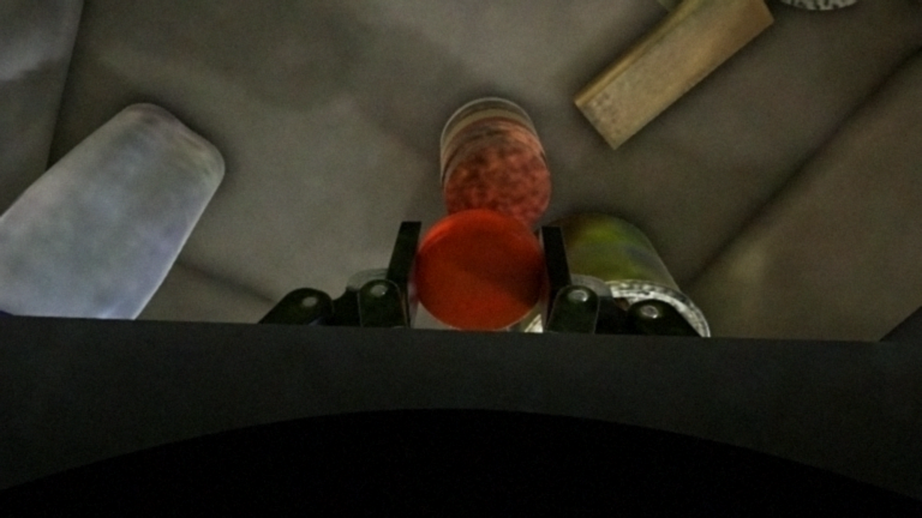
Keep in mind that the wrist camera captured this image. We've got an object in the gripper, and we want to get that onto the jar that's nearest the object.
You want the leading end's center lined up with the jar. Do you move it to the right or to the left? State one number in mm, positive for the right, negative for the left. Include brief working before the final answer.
Leading end at [479, 265], jar at [497, 194]
Gap along the axis ≈ 30.5 mm
Pushed straight on, it lands at [471, 219]
Its miss has a component of 31.1 px to the left
Scale that way ≈ 2.67 px/mm
Offset = 31.1 / 2.67 = 11.6 mm
Answer: 11.6
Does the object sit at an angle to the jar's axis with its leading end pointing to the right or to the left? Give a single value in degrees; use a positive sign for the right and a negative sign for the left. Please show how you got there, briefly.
Leading end at [479, 265]
10 mm back along its center line: [478, 282]
If it were straight, that would be at [482, 283]
The difference has a component of 4.0 px to the left
At about 3.1 px/mm, that's 4.0 / 3.1 = 1.3 mm
Its back end leans asin(1.3 / 10) = 7° that way, so its leading end points to the right
Answer: 7
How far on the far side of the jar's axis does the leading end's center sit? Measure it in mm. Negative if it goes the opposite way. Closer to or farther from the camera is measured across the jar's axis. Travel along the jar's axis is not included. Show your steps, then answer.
Leading end at [479, 265], jar at [497, 194]
Gap along the axis ≈ 30.5 mm
Pushed straight on, it lands at [471, 219]
Its miss has a component of 18.6 px further from the camera
Scale that way ≈ 2.31 px/mm
Offset = 18.6 / 2.31 = 8.1 mm
Answer: 8.1
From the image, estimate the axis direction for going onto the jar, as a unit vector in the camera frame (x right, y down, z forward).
[-0.08, -0.56, 0.82]
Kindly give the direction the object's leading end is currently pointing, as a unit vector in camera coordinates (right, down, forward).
[0.06, -0.54, 0.84]
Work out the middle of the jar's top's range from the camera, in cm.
21.7 cm
